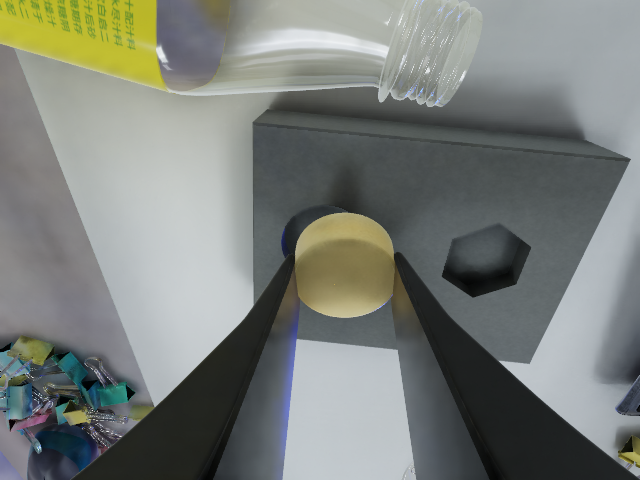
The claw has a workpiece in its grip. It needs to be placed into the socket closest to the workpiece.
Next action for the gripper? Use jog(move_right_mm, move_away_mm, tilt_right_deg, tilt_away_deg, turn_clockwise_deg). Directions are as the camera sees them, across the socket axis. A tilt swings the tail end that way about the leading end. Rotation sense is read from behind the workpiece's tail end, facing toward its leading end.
jog(-6.9, 6.8, -1, -7, 0)

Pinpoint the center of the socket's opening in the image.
(324, 245)

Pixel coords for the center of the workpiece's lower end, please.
(344, 253)

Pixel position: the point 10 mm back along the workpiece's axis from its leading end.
(344, 273)

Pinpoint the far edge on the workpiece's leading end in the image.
(341, 289)

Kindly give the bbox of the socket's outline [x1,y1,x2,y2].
[281, 205, 368, 282]

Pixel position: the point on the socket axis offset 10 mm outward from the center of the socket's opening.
(323, 259)

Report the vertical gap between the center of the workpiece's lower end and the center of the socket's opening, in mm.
17 mm

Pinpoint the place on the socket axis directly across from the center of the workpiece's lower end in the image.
(322, 269)

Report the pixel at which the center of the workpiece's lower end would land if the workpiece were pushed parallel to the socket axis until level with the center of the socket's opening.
(344, 230)

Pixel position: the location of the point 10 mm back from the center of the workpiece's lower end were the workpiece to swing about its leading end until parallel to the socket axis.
(343, 270)
